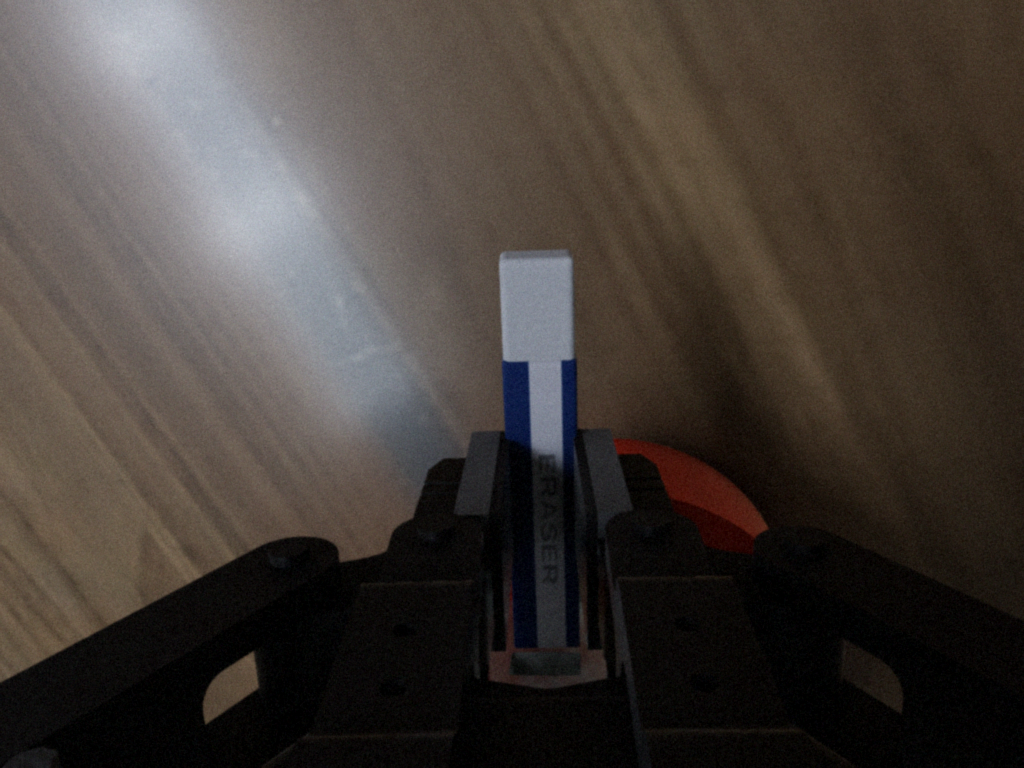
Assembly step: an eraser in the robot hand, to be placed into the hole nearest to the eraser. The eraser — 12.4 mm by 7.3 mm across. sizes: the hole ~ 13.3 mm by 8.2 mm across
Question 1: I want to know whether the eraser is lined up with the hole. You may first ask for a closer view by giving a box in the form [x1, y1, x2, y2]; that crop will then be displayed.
[480, 390, 790, 700]
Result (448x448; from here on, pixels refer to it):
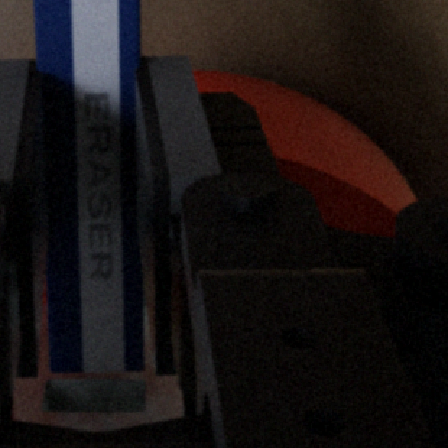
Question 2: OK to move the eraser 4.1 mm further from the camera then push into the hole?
No. That move goes the wrong way. Swing the eraser's back end 8.7° further from the camera, pivoting on its leading end. Twist it 3.7° clockwise, as seen from its back end. Move the eraser 4.1 mm nearer to the camera. Then push it straight in.
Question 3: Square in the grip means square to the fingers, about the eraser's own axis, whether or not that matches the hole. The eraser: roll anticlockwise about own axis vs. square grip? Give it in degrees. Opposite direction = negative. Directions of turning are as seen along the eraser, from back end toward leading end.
0.4
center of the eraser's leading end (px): (96, 356)
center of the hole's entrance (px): (94, 395)
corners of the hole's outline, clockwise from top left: (46, 378), (145, 379), (145, 413), (40, 412)
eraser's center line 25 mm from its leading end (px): (91, 193)
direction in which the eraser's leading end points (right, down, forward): [0.04, 0.93, 0.37]
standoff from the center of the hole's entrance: 3.3 mm
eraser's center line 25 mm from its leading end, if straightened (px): (90, 180)
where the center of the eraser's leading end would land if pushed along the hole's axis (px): (97, 379)
